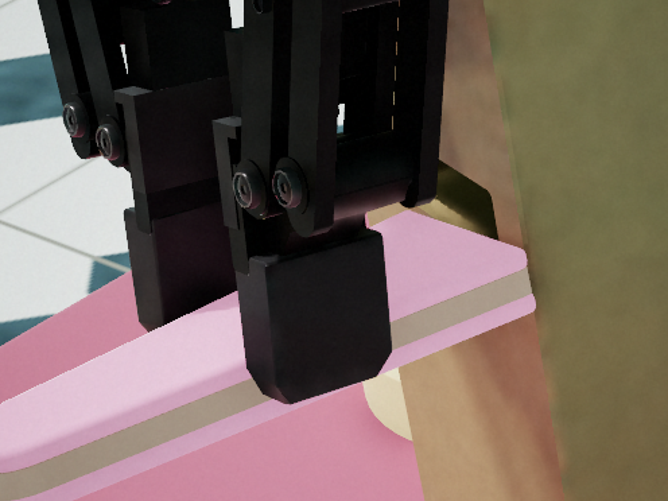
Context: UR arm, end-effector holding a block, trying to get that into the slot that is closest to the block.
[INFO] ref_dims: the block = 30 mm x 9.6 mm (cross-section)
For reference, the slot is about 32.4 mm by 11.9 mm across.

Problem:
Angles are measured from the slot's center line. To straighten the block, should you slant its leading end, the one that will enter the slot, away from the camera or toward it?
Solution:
toward
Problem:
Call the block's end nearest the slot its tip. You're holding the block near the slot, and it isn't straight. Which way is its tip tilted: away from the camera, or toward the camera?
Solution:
away
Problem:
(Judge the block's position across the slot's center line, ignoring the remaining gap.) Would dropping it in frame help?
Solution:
No
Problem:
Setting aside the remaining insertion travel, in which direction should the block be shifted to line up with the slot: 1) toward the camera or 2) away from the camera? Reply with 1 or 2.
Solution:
2
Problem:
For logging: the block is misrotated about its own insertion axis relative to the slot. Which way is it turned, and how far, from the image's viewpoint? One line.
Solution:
counterclockwise 8.1 degrees
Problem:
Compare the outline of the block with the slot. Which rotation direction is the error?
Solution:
Counterclockwise
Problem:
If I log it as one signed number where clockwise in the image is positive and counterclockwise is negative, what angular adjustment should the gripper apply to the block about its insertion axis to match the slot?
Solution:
8.1°
